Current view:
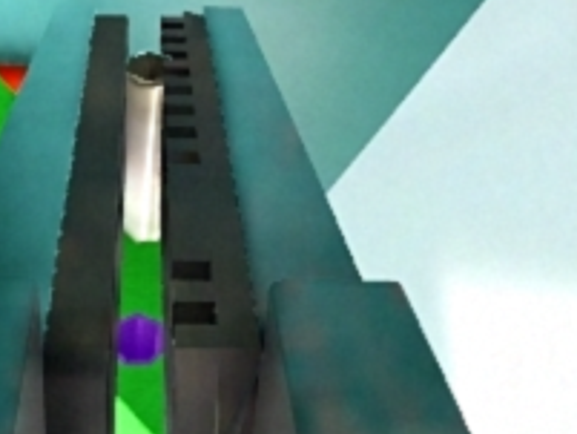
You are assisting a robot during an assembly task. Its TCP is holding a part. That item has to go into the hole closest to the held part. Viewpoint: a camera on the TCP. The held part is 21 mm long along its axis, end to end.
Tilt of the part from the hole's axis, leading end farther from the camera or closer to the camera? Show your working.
Leading end at [145, 224]
20 mm back along its center line: [149, 77]
If it were straight, that would be at [150, 86]
The difference has a component of 9.4 px farther from the camera
At about 9.79 px/mm, that's 9.4 / 9.79 = 1.0 mm
Its rear end leans asin(1.0 / 20) = 3° that way, so its leading end points closer to the camera
=> closer
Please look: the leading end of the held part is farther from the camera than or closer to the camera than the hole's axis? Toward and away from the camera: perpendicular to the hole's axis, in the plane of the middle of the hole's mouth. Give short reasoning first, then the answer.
Leading end at [145, 224], hole at [137, 339]
Gap along the axis ≈ 14.5 mm
Pushed straight in, it lands at [143, 299]
Its miss has a component of 40.3 px farther from the camera
Scale that way ≈ 8.58 px/mm
Offset = 40.3 / 8.58 = 4.7 mm
=> farther
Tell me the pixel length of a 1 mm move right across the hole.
9.8
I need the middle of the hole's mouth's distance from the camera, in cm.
11.1 cm
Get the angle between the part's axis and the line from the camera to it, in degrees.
35°
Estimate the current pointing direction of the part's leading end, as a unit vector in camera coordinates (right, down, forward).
[-0.01, 0.61, 0.79]
